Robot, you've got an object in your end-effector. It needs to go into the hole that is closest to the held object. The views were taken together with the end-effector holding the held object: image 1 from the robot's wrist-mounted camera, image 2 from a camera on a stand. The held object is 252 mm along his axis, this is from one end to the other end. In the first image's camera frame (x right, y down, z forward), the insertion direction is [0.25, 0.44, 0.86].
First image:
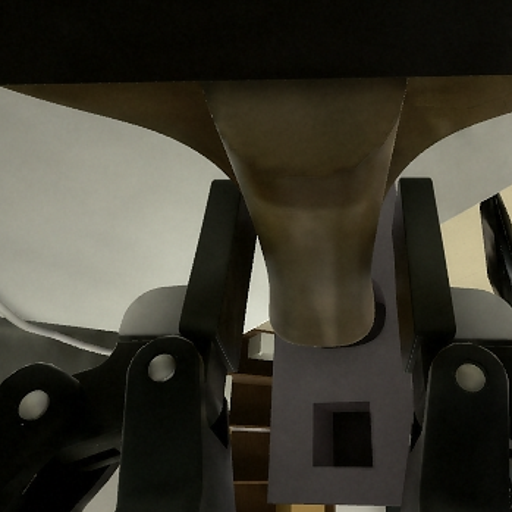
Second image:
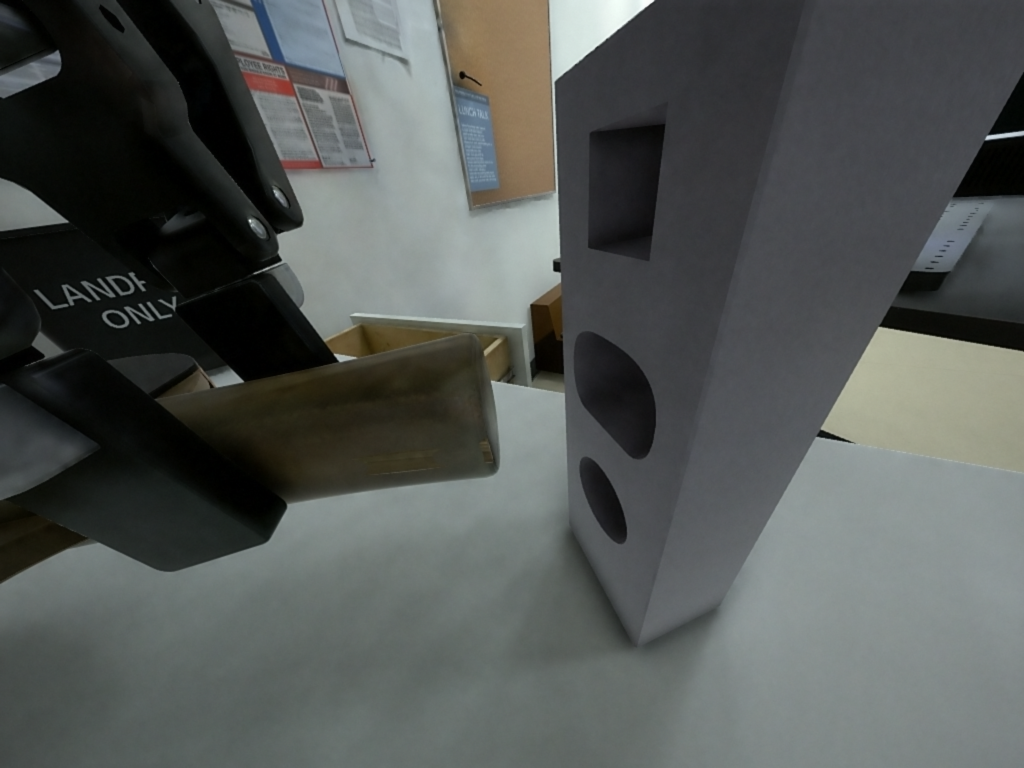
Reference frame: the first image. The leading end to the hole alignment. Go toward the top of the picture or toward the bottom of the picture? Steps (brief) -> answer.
Leading end at (321, 307), hole at (339, 310)
Gap along the axis ≈ 29.9 mm
Pushed straight in, it lands at (340, 330)
Its miss has a component of 20.9 px toward the bottom of the picture
Scale that way ≈ 2.59 px/mm
Offset = 20.9 / 2.59 = 8.1 mm
So: Up

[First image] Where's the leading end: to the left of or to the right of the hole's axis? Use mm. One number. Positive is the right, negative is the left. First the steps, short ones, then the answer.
Leading end at (321, 307), hole at (339, 310)
Gap along the axis ≈ 29.9 mm
Pushed straight in, it lands at (340, 330)
Its miss has a component of 0.7 px to the right
Scale that way ≈ 2.59 px/mm
Offset = 0.7 / 2.59 = 0.3 mm
So: 0.3

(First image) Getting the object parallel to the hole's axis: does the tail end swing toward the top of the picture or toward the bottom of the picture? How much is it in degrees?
Down, 3°

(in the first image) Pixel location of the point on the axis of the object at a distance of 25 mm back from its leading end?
(319, 275)

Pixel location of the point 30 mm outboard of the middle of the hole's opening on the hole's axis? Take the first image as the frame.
(320, 283)

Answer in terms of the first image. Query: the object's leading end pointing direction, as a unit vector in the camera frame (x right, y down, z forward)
[0.03, 0.50, 0.87]

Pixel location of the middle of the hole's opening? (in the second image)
(606, 391)

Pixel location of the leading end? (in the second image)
(489, 397)

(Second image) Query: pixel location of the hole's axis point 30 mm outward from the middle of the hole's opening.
(494, 426)

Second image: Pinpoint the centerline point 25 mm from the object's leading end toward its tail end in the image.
(380, 419)

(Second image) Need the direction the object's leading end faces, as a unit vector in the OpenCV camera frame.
[0.98, -0.19, -0.01]

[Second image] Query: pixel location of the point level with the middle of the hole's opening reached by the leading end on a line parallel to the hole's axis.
(607, 364)
